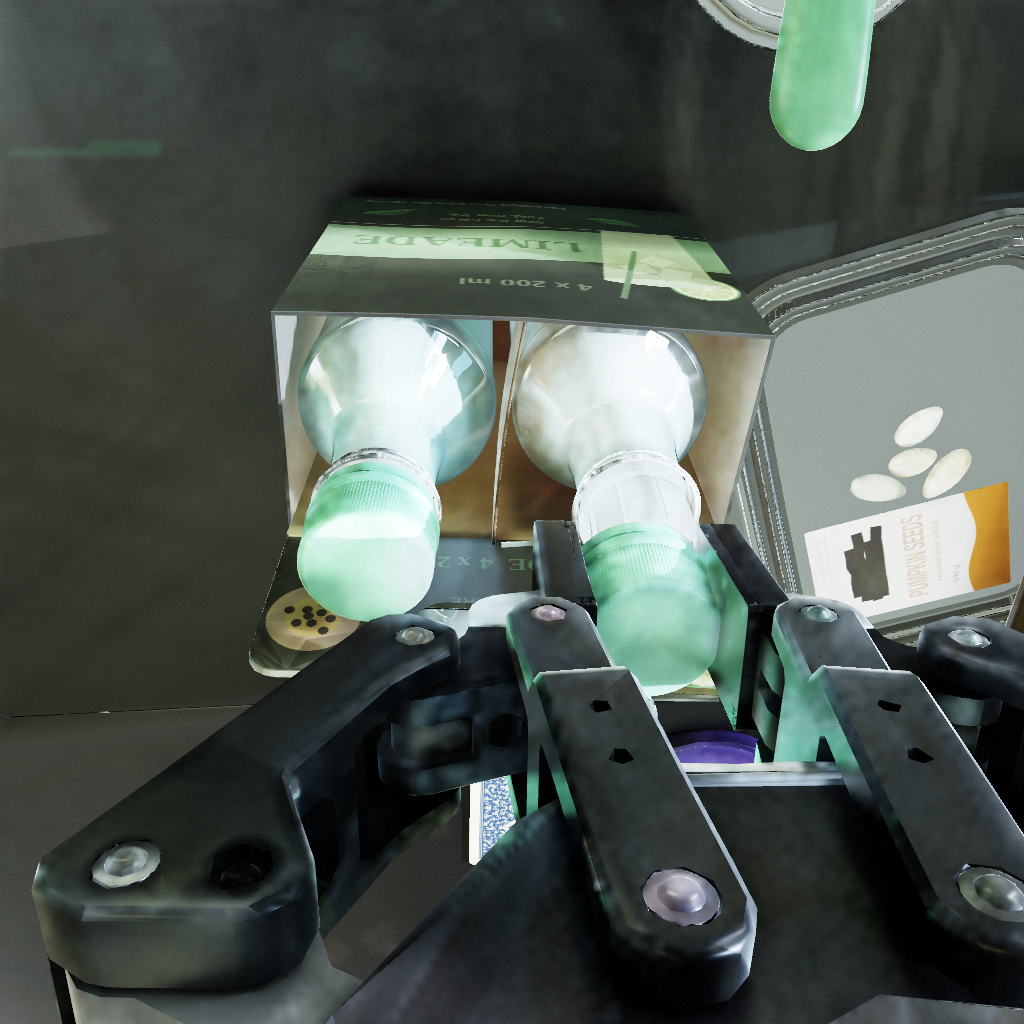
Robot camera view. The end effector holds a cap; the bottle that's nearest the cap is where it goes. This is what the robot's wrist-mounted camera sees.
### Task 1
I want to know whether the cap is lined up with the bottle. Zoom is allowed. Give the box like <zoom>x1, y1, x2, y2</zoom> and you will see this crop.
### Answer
<zoom>520, 470, 770, 720</zoom>
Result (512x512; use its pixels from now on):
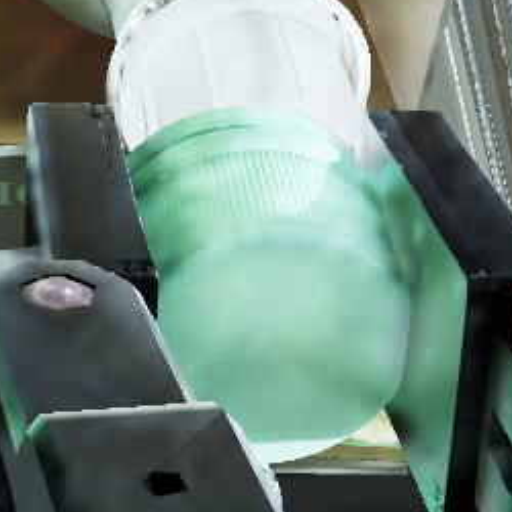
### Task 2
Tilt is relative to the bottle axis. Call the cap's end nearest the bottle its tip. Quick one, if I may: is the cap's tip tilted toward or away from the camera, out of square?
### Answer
Away
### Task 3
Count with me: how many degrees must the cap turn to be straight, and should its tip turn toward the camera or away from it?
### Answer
2 degrees, toward the camera.
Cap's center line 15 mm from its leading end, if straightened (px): [257, 329]
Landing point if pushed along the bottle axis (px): [228, 201]
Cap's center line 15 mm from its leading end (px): [259, 324]
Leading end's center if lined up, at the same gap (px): [270, 210]
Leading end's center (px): [233, 222]
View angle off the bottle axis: 37 degrees
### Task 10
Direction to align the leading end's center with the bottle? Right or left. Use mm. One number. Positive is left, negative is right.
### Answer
-3.5
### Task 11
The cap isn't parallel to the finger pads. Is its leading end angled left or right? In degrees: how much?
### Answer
0 degrees
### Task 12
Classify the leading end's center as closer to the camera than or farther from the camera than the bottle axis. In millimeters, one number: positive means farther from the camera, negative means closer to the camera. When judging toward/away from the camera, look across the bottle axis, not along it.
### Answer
0.3
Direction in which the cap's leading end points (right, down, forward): [-0.03, -0.50, 0.86]
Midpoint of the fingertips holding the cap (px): [224, 209]
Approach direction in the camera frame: [-0.02, -0.53, 0.85]
